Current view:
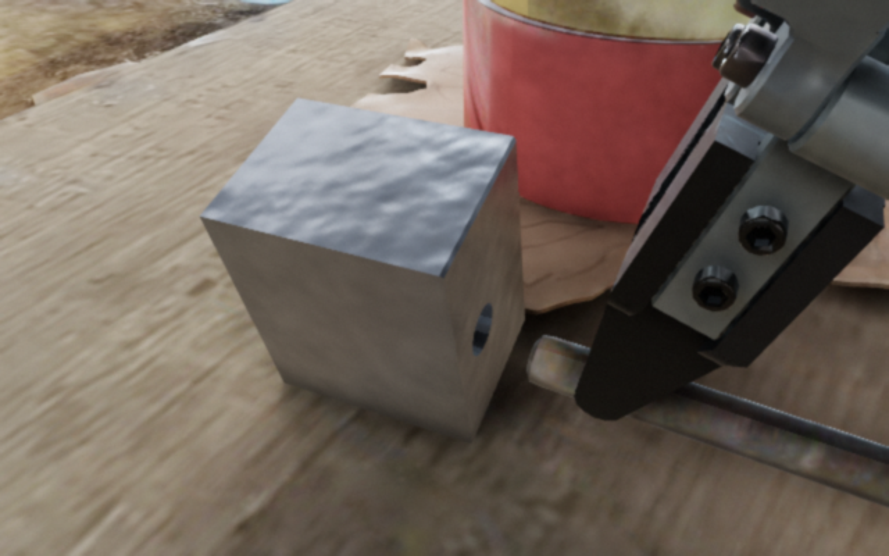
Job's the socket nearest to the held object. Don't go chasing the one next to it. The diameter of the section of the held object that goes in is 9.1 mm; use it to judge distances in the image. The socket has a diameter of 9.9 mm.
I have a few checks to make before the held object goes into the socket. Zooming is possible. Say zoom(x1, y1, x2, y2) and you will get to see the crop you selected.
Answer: zoom(430, 240, 580, 390)
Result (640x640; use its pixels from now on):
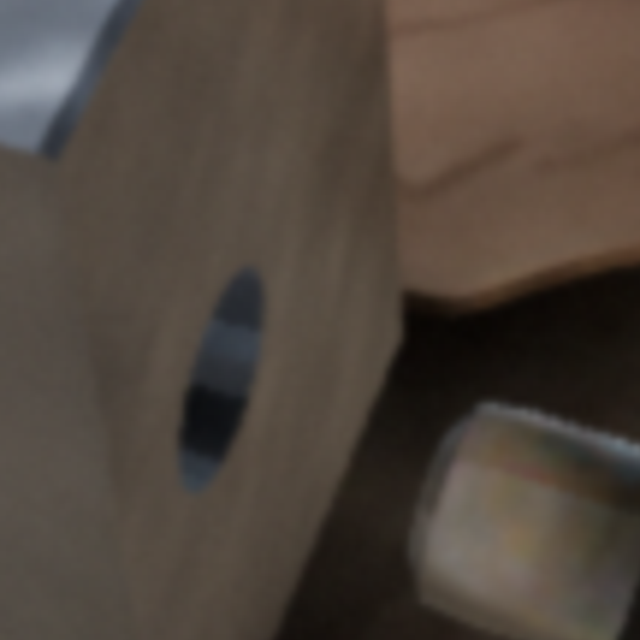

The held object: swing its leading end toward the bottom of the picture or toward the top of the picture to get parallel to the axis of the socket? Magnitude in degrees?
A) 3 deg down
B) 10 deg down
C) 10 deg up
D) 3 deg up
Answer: A

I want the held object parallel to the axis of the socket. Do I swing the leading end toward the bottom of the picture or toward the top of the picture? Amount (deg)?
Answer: down, 3 deg

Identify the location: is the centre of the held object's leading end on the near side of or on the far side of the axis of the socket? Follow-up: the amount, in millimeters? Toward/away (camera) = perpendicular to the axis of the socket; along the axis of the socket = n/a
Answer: far side, 2.8 mm

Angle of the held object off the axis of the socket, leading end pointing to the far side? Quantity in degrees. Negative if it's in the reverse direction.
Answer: -3

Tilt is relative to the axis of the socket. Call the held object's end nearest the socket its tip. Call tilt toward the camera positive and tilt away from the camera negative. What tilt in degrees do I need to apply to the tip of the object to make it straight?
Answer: -3°

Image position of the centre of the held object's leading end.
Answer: x=431, y=493

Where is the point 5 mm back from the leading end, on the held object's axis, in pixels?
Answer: x=544, y=532

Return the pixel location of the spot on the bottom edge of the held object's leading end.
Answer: x=398, y=593

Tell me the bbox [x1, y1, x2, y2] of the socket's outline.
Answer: [179, 267, 264, 493]

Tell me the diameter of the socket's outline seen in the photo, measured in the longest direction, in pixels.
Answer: 233 px

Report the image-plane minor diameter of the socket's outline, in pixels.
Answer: 62 px

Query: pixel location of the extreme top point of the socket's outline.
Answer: x=253, y=266

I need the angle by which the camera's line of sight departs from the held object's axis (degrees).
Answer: 82 deg

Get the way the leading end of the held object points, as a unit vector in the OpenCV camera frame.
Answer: [-0.91, -0.29, 0.28]

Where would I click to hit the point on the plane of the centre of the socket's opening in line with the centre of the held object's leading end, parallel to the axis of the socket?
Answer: x=225, y=436

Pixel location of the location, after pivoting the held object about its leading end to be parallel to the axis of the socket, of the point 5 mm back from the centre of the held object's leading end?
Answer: x=545, y=525
